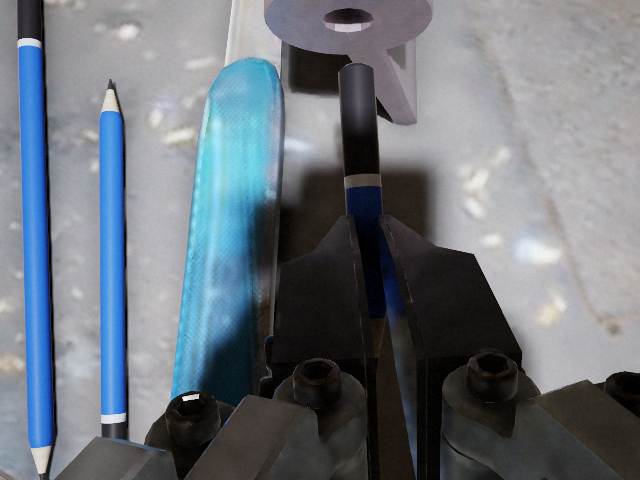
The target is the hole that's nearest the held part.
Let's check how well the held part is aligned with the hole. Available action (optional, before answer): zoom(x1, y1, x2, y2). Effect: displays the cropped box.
zoom(220, 0, 490, 270)
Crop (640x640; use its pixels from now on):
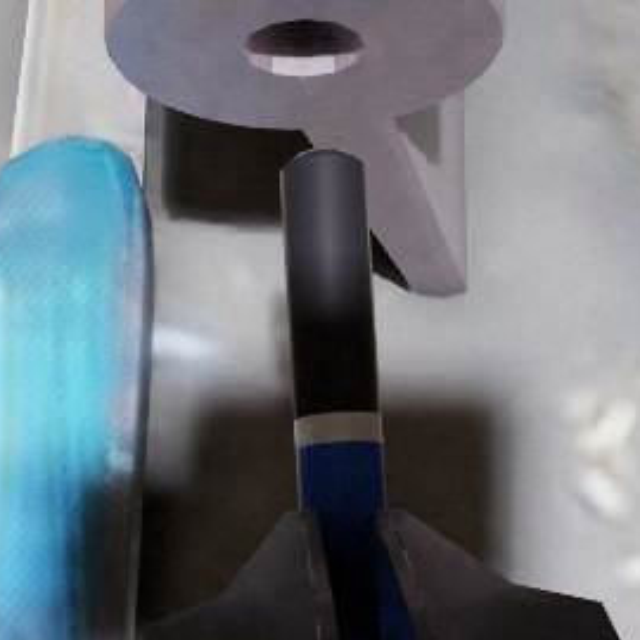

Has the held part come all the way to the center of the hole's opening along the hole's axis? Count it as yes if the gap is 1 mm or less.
No
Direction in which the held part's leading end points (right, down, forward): [-0.06, -1.00, 0.05]
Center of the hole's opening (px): (303, 49)
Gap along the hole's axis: 10 mm

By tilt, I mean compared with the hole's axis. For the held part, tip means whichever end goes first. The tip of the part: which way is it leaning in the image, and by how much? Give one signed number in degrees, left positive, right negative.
3°

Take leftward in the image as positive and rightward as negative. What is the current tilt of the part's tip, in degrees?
3°

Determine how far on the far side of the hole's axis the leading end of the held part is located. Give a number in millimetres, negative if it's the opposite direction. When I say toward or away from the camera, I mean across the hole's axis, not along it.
-2

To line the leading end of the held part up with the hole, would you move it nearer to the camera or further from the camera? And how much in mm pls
2 mm further
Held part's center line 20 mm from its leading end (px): (335, 378)
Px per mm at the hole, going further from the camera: 5.2

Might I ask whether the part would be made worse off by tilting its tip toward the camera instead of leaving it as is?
Yes
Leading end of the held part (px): (321, 153)
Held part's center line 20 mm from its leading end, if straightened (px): (322, 375)
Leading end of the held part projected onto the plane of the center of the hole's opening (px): (320, 40)
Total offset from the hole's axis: 2 mm
